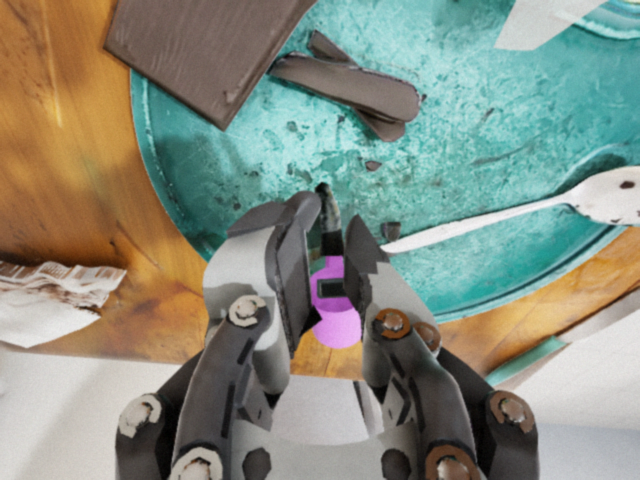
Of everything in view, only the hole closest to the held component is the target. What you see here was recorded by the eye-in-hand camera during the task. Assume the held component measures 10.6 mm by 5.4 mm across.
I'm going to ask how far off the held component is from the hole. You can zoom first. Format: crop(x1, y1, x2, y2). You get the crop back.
crop(230, 130, 460, 360)
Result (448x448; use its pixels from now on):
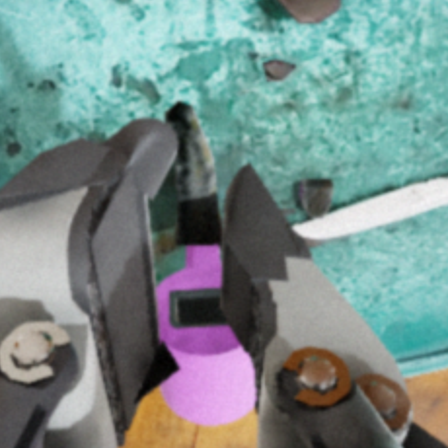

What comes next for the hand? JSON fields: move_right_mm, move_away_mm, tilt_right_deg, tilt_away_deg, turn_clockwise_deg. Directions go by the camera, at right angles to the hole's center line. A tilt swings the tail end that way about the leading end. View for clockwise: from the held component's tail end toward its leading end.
{"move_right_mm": 0.4, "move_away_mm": 3.5, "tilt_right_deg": 1, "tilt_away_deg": 12, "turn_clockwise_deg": -1}

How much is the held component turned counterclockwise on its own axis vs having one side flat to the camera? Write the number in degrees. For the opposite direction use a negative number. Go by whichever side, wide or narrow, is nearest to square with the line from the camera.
-4

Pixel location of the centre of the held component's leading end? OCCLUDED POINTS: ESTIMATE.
[198, 238]

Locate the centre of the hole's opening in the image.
[206, 307]

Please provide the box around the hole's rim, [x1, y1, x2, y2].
[175, 289, 237, 324]

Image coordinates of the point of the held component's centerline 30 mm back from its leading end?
[187, 145]

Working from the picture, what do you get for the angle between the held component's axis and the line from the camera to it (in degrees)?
34°

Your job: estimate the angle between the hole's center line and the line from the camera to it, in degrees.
40°

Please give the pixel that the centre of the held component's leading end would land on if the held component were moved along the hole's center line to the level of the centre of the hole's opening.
[205, 318]
